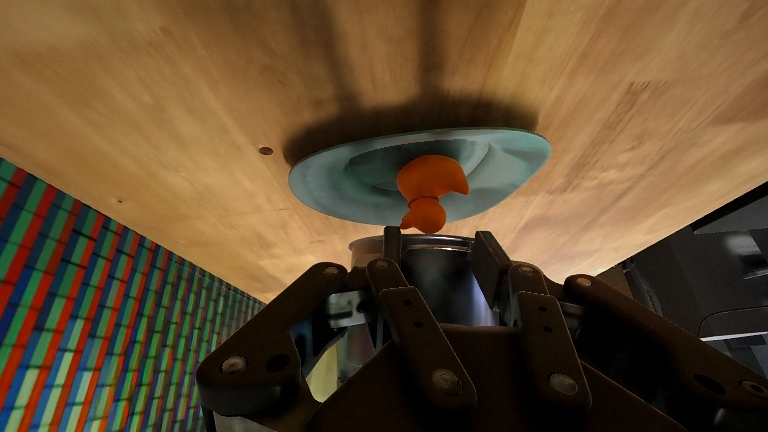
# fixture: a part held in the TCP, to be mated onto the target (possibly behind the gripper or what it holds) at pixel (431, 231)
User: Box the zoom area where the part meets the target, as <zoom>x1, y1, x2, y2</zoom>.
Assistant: <zoom>310, 160, 560, 410</zoom>
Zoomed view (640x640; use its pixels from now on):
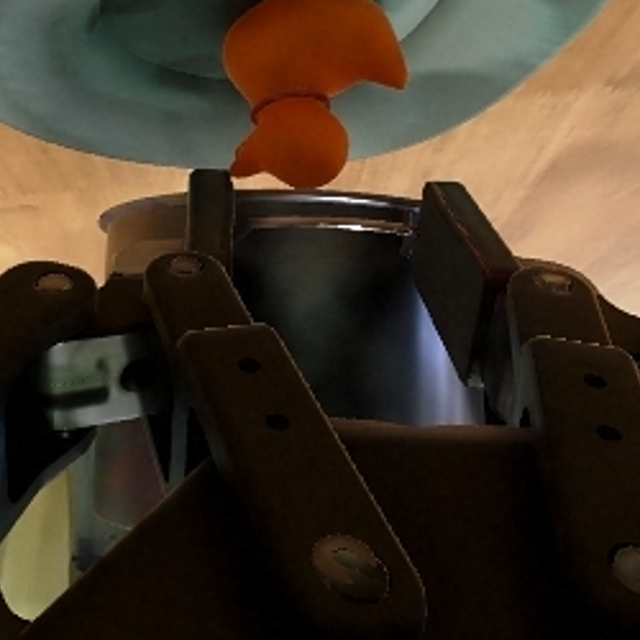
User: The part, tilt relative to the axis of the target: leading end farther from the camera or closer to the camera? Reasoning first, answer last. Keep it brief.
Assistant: If it were straight, the part would be seen about 70° from end-on
It's seen about 80° from end-on
Its rear end leans 80 - 70 = 10° farther from the camera, so its leading end points closer to the camera
Answer: closer
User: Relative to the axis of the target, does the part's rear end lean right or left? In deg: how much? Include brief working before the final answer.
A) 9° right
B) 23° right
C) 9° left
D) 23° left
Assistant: Leading end at (288, 227)
20 mm back along its center line: (287, 307)
If it were straight, that would be at (299, 304)
The difference has a component of 12.7 px left
At about 4.09 px/mm, that's 12.7 / 4.09 = 3.1 mm
Its rear end leans asin(3.1 / 20) = 9° that way, so its leading end points right
Answer: C
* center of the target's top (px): (310, 182)
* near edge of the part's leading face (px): (271, 185)
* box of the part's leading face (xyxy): [98, 185, 486, 255]
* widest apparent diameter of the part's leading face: 388 px
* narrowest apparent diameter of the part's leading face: 70 px
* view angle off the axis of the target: 68°
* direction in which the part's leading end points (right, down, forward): [0.04, -0.96, 0.27]
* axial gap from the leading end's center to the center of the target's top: 12.4 mm
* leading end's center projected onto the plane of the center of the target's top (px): (281, 183)
